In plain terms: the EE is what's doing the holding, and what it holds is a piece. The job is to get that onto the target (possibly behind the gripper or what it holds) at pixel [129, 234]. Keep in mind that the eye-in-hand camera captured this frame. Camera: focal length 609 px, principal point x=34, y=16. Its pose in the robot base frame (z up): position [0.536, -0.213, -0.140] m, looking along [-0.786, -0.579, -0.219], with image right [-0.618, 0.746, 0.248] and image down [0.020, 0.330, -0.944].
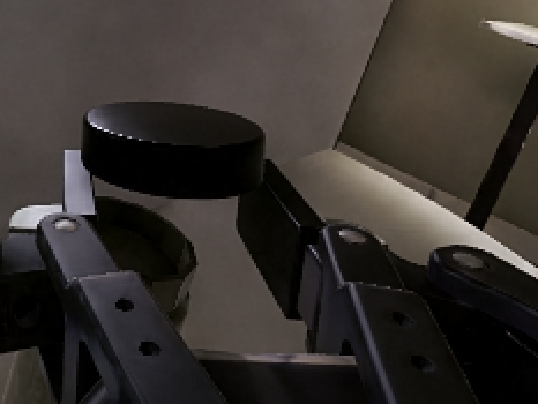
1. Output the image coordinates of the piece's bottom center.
x=169, y=166

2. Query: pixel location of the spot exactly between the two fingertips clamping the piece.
x=160, y=187

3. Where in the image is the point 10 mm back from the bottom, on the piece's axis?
x=171, y=127

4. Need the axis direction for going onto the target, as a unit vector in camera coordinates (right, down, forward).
[-0.25, 0.94, 0.22]

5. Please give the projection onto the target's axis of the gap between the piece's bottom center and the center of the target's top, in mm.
27.1

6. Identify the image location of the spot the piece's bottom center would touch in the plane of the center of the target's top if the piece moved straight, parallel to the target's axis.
x=138, y=256

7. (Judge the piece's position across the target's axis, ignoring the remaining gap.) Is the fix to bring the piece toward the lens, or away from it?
Away from the lens, 9.0 mm.

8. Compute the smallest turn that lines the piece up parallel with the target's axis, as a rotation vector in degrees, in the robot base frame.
[-15, -1, 0]

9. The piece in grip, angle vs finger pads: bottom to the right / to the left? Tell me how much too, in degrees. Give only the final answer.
0°

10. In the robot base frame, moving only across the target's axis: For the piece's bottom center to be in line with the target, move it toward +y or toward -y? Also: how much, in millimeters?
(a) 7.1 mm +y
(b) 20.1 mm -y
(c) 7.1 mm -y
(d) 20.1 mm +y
c

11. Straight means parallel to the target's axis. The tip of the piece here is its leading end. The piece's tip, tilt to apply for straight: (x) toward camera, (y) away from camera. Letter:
y

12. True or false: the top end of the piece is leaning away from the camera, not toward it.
True

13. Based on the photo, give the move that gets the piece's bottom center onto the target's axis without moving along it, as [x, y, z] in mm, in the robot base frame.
[-6.9, -7.1, 0.0]
